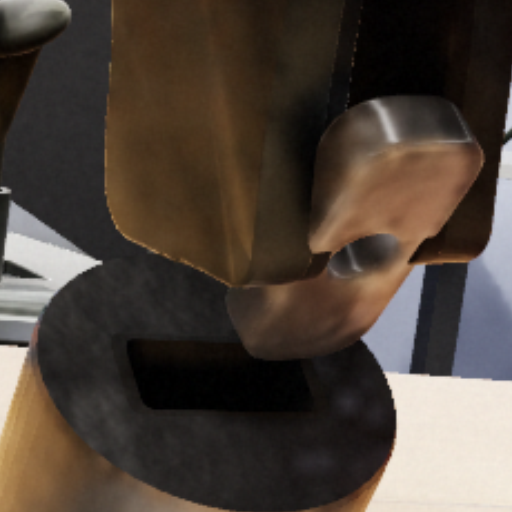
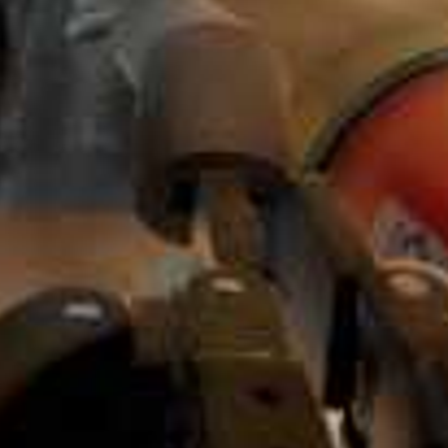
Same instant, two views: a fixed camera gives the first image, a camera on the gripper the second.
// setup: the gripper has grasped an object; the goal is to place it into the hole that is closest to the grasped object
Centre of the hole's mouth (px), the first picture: (221, 375)
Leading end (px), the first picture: (282, 336)
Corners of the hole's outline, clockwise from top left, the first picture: (122, 338), (293, 344), (318, 412), (144, 409)
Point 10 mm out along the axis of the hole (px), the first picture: (258, 280)
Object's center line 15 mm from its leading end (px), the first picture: (363, 213)
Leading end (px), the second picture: (246, 210)
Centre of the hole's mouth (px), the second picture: (215, 202)
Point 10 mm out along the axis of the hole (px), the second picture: (217, 248)
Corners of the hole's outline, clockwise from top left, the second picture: (183, 182), (260, 196), (245, 222), (170, 208)
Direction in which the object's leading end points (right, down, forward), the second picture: [0.00, -0.87, 0.50]
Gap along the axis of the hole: 2.4 mm
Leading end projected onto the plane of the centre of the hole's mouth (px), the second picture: (246, 200)
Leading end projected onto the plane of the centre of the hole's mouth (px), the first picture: (273, 357)

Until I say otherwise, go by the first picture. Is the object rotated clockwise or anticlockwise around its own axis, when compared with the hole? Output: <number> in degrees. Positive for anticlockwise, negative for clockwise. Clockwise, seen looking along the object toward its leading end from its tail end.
+12.0

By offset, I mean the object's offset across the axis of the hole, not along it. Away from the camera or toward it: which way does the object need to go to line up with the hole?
toward

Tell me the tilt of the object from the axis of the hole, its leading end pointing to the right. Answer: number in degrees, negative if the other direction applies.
-7.9

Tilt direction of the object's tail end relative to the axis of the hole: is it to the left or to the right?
Right

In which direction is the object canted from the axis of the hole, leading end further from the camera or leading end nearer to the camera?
Further

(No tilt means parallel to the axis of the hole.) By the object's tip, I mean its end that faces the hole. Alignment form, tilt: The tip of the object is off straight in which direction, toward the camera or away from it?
The tip is off straight by 5.5° away from the camera.
